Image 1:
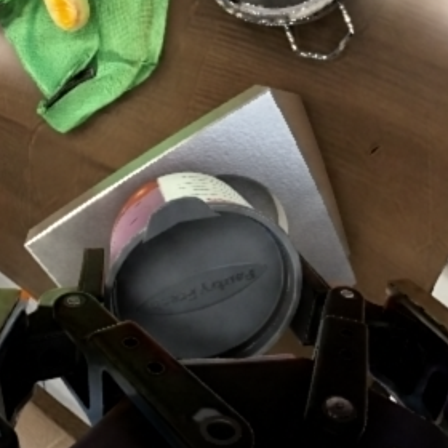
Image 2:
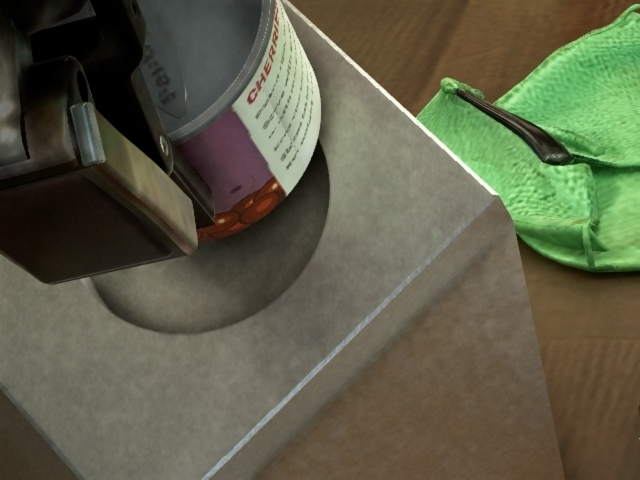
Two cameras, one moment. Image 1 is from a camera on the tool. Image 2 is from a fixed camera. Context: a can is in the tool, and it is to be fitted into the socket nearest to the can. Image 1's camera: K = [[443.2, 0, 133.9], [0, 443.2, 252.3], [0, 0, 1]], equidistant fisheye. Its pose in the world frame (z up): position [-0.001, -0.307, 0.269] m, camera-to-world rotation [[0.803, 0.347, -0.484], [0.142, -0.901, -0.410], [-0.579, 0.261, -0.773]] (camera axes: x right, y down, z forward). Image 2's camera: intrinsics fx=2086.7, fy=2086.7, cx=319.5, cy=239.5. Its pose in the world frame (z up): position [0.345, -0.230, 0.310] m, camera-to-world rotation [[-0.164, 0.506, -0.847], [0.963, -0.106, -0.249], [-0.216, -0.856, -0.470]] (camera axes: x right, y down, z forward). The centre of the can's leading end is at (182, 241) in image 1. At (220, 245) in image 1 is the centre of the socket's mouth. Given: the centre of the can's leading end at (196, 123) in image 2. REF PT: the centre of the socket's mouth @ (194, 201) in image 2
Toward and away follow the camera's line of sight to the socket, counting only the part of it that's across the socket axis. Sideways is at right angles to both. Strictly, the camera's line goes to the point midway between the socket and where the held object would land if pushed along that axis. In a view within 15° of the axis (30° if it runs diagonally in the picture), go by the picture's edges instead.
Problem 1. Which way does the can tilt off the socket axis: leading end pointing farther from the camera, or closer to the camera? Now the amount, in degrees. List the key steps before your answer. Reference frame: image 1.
If it were straight, the can would be seen about 26° from end-on
It's seen about 25° from end-on
Its back end leans 26 - 25 = 1° closer to the camera, so its leading end points farther from the camera
Answer: farther, 1°
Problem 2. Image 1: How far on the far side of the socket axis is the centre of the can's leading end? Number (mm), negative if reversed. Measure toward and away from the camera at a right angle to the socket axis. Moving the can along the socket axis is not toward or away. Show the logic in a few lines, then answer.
Image 1: leading end at (182, 241), socket at (220, 245)
Image 2: leading end at (196, 123), socket at (194, 201)
Let g be the gap along the axis, d the offset away from image 1's camera, and s the offset to the right in image 1
s ≈ -13.8 mm
In image 1 it looks -10.1 mm out along the axis: 0.48 g + 0.88 d + 0.06 s = -10.1
In image 2 it looks 12.8 mm across the axis (right is positive): -1.0 d - 0.05 s = 12.8
Solving: g = 2.9 mm, d = -12.1 mm
Answer: -12.1
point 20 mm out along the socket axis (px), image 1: (233, 265)
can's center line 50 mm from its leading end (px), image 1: (205, 300)
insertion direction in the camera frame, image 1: [-0.08, -0.42, 0.90]
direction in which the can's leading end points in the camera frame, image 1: [-0.05, -0.41, 0.91]
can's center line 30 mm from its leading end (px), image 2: (153, 69)
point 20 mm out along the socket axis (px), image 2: (165, 170)
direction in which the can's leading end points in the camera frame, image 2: [0.26, 0.35, 0.90]
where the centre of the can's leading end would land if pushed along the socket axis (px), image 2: (200, 128)
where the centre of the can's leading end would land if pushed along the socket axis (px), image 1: (181, 238)
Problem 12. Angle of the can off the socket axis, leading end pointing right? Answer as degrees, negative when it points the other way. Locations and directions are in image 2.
0
